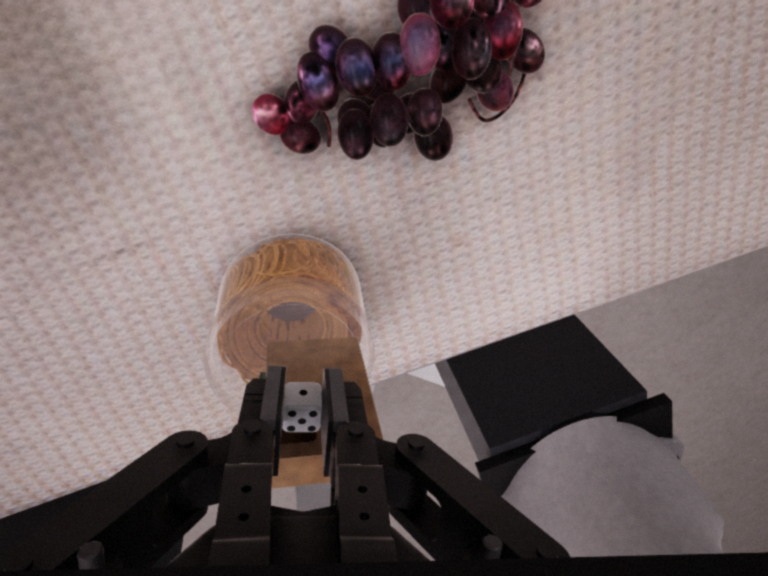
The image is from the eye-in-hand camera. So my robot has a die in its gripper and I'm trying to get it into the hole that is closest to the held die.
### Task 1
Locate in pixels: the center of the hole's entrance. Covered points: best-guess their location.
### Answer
(296, 428)

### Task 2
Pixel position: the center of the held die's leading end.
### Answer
(301, 420)

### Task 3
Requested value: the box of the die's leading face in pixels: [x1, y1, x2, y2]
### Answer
[282, 407, 319, 434]

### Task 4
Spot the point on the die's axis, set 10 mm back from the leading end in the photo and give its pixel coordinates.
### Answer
(302, 402)

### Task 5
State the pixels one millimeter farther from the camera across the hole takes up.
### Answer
1.7

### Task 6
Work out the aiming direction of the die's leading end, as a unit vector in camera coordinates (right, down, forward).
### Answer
[-0.14, 0.84, 0.52]

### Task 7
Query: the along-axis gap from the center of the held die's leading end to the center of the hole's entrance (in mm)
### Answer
6.8

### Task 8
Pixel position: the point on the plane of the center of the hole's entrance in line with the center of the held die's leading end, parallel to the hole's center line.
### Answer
(301, 433)

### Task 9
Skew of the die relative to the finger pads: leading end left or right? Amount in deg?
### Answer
0°

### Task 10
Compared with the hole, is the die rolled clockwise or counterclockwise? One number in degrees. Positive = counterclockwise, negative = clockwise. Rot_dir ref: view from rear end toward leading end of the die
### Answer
-3

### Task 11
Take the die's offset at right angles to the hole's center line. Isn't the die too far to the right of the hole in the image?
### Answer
Yes

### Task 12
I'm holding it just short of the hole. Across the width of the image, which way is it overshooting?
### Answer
To the right.

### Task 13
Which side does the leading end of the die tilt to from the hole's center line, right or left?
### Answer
left

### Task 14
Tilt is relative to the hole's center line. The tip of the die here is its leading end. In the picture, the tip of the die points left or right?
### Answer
left

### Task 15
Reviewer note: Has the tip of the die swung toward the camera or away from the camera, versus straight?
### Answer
The tip has swung 4° away from the camera.

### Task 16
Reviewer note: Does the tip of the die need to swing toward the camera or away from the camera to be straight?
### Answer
The tip needs to swing 4° toward the camera.

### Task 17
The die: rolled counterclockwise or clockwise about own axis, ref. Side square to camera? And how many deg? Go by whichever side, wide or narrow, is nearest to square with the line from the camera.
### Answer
3° counterclockwise

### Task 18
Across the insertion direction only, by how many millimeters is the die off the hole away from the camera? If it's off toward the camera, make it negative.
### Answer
-3.1 mm

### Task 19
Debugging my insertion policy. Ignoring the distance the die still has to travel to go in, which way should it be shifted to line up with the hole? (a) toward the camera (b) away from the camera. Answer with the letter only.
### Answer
b
